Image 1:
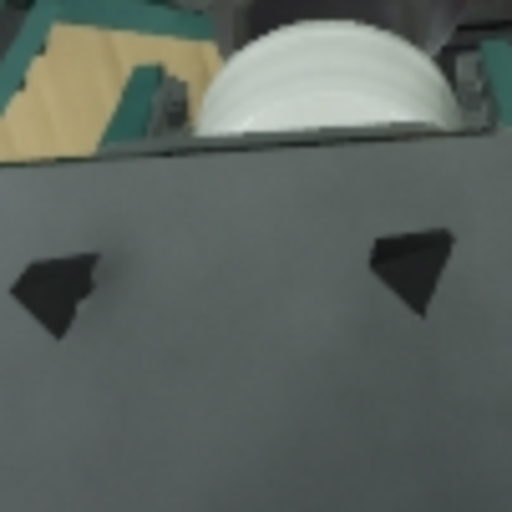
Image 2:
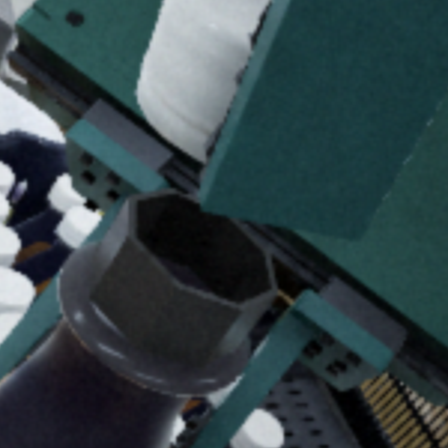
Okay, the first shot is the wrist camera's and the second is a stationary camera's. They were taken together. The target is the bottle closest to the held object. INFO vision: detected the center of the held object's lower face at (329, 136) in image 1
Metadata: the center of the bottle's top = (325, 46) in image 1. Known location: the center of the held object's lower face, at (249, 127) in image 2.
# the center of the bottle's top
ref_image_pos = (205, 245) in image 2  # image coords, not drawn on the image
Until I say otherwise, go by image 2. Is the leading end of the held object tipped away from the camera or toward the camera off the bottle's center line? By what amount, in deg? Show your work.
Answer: If it were straight, the held object would be seen about 70° from end-on
It's seen about 66° from end-on
Its tail end leans 70 - 66 = 4° toward the camera, so its leading end points away from the camera
So: Away, 4°
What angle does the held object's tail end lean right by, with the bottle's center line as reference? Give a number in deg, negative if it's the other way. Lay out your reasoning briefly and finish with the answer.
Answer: Leading end at (249, 127)
10 mm back along its center line: (270, 72)
If it were straight, that would be at (282, 77)
The difference has a component of 12.2 px left
At about 6.5 px/mm, that's 12.2 / 6.5 = 1.9 mm
Its tail end leans asin(1.9 / 10) = 11° that way, so its leading end points right
So: -11
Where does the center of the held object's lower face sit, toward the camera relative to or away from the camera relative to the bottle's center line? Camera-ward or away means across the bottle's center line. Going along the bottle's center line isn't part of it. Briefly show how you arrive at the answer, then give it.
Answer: Image 2: leading end at (249, 127), bottle at (205, 245)
Image 1: leading end at (329, 136), bottle at (325, 46)
Let g be the gap along the axis, d the offset away from image 2's camera, and s the offset to the right in image 2
s ≈ -5.0 mm
In image 2 it looks 19.7 mm out along the axis: 0.87 g + 0.49 d + 0.01 s = 19.7
In image 1 it looks 0.0 mm across the axis (right is positive): -0.91 d + 0.42 s = 0.0
Solving: g = 24.0 mm, d = -2.3 mm
So: Toward
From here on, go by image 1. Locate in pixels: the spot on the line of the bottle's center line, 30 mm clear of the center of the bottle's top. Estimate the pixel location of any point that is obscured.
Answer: (328, 115)
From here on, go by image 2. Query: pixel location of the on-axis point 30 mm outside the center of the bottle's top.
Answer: (296, 112)
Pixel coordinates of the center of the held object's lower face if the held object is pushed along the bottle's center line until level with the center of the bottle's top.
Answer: (178, 235)
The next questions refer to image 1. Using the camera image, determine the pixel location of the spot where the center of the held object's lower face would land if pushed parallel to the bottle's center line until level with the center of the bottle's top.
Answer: (326, 79)
